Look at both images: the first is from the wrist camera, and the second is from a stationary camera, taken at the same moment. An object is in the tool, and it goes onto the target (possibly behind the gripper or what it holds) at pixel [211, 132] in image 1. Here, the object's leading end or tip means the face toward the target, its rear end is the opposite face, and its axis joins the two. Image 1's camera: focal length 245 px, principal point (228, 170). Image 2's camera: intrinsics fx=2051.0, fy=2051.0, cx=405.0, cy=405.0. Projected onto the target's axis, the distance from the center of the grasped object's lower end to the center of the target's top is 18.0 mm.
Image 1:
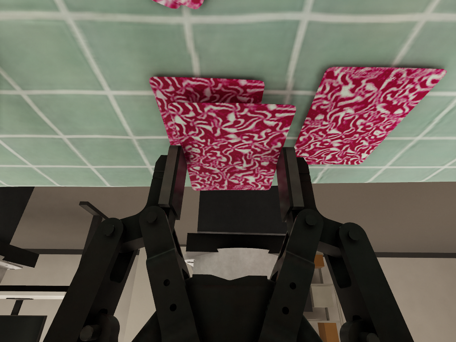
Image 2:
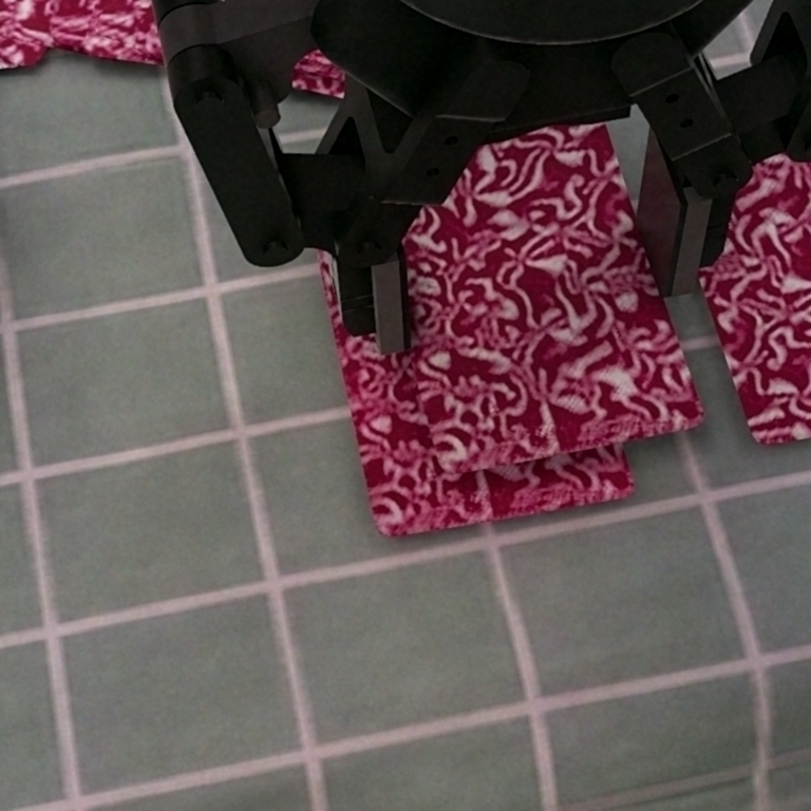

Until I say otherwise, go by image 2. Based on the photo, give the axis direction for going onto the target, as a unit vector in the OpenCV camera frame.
[0.00, 0.49, 0.87]
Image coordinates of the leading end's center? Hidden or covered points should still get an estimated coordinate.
(524, 285)
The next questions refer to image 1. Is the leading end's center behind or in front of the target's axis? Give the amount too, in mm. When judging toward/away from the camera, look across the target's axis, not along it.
In front, 3.3 mm
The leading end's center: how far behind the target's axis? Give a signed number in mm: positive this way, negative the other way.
-3.3
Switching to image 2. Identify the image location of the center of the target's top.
(466, 349)
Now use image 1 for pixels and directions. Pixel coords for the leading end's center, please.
(231, 154)
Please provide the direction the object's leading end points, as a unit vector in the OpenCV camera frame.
[0.02, -0.87, 0.50]
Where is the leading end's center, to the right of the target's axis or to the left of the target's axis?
Right
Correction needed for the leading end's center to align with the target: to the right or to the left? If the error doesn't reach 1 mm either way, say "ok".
Left
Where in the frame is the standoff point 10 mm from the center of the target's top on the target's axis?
(210, 145)
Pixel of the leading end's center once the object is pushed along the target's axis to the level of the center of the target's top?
(231, 130)
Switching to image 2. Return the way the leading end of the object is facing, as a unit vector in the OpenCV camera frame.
[0.01, 0.49, 0.87]
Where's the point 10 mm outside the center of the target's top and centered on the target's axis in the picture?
(467, 326)
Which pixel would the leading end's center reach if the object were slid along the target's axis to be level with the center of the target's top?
(520, 328)
